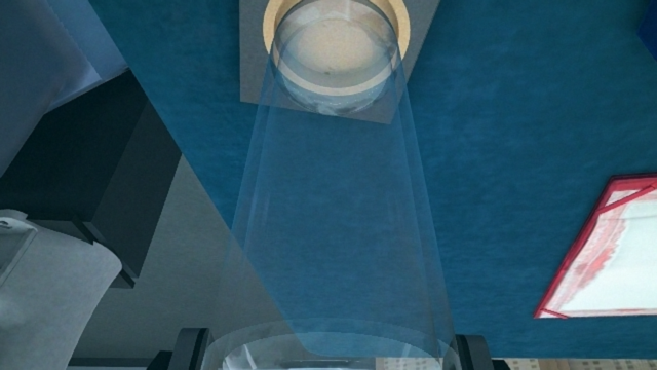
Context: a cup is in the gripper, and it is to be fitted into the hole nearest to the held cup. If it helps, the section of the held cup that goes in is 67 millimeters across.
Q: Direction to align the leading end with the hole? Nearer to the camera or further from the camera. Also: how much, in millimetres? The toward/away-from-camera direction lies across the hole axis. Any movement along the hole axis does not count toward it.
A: Nearer, 2.9 mm

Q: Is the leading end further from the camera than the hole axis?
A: Yes

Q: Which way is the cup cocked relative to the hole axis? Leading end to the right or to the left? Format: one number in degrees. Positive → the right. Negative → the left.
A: -1

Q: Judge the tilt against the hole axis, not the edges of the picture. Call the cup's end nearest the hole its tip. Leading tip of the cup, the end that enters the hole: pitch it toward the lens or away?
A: Toward the lens

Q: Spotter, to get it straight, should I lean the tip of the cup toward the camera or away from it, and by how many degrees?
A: Toward the camera, 5°

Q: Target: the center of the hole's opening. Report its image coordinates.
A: (336, 38)

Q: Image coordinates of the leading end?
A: (334, 53)

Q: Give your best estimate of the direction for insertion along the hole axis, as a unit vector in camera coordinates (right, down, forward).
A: [0.04, -0.79, 0.61]

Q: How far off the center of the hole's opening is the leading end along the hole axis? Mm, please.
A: 9.8 mm

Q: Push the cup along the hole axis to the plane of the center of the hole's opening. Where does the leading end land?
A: (335, 43)
